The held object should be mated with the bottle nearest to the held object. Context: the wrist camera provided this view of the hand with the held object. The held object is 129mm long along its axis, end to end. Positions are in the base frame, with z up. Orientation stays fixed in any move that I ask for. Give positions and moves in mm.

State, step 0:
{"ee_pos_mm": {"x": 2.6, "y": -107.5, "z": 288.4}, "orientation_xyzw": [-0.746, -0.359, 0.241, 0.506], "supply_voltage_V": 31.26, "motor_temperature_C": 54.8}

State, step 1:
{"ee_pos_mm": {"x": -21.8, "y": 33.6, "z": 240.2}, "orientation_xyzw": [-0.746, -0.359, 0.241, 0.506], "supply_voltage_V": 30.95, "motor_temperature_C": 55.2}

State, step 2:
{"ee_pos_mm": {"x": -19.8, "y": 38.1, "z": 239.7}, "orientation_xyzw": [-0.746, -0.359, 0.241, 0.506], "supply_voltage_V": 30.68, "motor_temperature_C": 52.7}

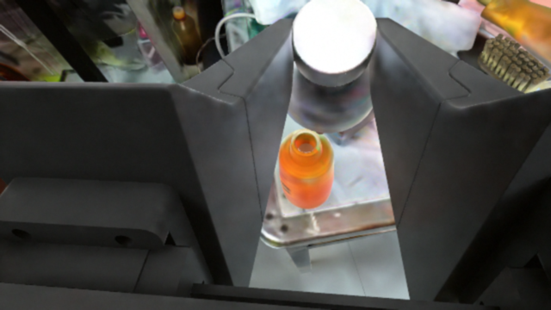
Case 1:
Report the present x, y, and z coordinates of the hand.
{"x": -19.8, "y": 38.1, "z": 239.7}
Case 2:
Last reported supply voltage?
30.68 V
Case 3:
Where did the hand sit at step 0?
{"x": 2.6, "y": -107.5, "z": 288.4}
